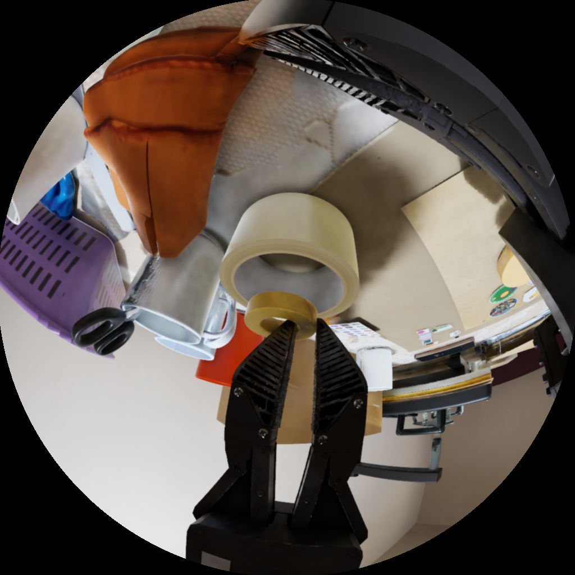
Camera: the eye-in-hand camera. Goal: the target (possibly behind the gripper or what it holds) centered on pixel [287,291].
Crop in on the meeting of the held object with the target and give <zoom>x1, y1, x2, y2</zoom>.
<zoom>160, 130, 380, 350</zoom>
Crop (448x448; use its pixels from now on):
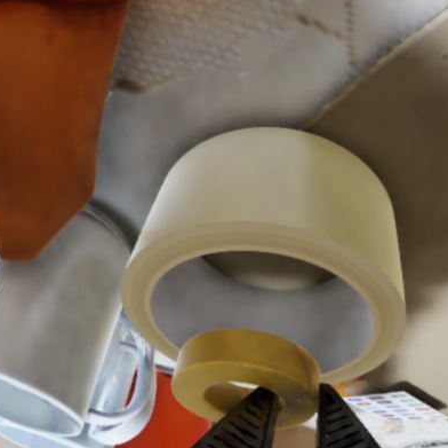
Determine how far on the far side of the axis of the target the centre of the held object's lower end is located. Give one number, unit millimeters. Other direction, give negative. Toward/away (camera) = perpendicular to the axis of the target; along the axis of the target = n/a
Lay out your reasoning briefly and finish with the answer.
Leading end at [249, 369], target at [259, 328]
Gap along the axis ≈ 13.6 mm
Pushed straight in, it lands at [254, 334]
Its miss has a component of 6.6 px farther from the camera
Scale that way ≈ 1.53 px/mm
Offset = 6.6 / 1.53 = 4.3 mm
Final answer: 4.3
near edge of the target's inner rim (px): [272, 252]
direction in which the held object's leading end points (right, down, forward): [0.13, -0.79, 0.59]
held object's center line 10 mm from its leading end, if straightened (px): [244, 397]
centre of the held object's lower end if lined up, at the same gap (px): [254, 364]
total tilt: 3°
